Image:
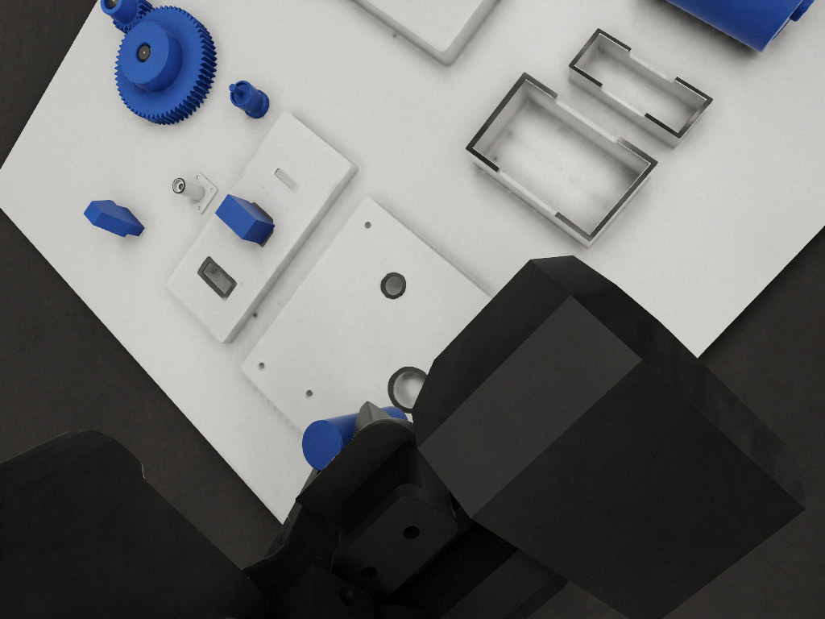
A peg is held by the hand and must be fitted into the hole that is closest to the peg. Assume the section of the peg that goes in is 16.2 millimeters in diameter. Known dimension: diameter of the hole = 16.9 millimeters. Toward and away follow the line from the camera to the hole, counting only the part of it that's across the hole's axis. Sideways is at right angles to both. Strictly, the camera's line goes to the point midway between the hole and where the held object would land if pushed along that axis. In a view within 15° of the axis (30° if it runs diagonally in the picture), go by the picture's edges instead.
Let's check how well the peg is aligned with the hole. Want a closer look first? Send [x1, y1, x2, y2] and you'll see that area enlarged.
[310, 330, 490, 510]
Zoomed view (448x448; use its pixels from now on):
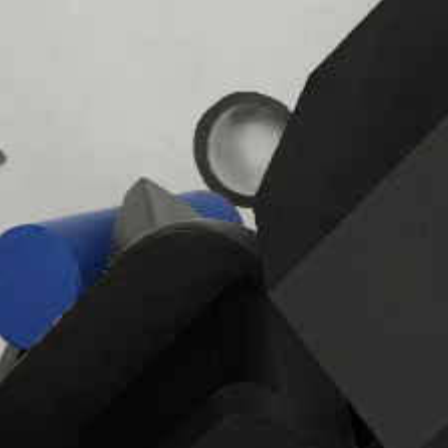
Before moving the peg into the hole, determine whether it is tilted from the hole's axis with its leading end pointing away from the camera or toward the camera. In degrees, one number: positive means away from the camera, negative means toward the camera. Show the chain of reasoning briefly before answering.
If it were straight, the peg would be seen about 23° from end-on
It's seen about 29° from end-on
Its tail end leans 29 - 23 = 6° away from the camera, so its leading end points toward the camera
So: -6
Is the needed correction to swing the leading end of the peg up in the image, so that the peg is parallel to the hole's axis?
Yes
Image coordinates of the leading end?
[204, 238]
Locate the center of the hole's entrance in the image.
[249, 149]
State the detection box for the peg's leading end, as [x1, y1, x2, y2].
[161, 189, 248, 288]
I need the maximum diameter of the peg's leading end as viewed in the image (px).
100 px
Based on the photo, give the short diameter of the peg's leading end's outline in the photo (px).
86 px
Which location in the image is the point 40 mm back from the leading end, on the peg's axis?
[68, 277]
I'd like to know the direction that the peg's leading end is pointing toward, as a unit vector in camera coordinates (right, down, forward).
[0.43, 0.08, 0.90]
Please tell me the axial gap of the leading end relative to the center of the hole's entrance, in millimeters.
26.3 mm
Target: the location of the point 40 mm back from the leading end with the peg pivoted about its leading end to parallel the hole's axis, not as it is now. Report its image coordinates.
[103, 299]
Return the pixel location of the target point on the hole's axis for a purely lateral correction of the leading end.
[201, 171]
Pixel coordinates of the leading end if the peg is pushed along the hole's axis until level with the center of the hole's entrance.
[252, 209]
